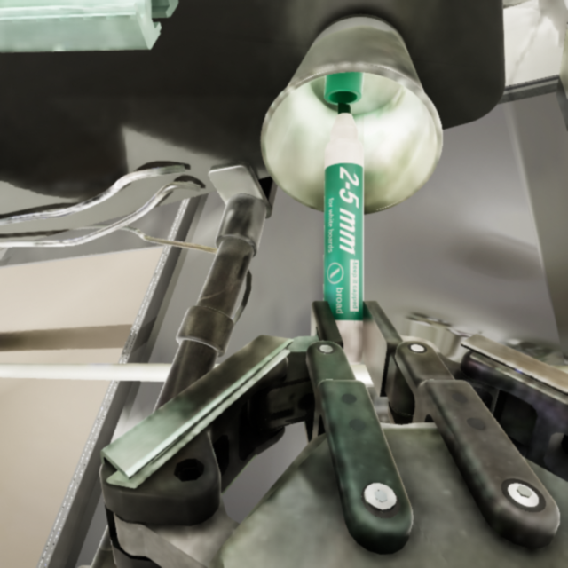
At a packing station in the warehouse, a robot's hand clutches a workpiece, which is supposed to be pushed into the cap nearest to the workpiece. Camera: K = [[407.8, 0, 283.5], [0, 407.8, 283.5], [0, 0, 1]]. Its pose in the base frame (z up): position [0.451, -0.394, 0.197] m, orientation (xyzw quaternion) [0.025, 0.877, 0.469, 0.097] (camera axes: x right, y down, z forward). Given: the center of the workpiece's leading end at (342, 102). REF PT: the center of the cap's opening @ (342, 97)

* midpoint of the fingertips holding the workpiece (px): (342, 320)
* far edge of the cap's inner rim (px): (342, 103)
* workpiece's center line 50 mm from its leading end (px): (342, 213)
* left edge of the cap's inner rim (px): (328, 97)
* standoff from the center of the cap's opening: 1.5 mm
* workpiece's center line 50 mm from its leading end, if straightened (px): (337, 216)
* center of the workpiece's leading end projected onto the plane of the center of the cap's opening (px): (343, 99)
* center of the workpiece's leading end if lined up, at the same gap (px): (342, 100)
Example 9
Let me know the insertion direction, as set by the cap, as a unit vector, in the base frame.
[0.00, -0.57, -0.82]
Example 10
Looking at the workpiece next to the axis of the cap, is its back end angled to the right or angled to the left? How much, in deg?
right, 2.3°
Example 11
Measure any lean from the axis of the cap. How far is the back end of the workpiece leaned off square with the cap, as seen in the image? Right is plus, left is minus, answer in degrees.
2.3°
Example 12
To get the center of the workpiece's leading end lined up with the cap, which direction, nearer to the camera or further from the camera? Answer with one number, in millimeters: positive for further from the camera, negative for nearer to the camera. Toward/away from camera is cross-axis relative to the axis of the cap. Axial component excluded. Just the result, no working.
-2.0
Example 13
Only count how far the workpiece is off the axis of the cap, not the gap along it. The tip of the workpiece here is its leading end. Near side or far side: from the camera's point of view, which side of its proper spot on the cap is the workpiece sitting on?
Far side
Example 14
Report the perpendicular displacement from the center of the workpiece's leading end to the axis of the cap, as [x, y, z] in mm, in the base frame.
[0.0, -1.6, 1.1]
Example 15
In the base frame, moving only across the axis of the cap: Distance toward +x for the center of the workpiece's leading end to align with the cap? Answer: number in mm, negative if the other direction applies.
0.0
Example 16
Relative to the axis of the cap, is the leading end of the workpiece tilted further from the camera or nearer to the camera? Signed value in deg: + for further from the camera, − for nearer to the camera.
+6.2
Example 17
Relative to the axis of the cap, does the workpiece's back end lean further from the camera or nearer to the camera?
nearer
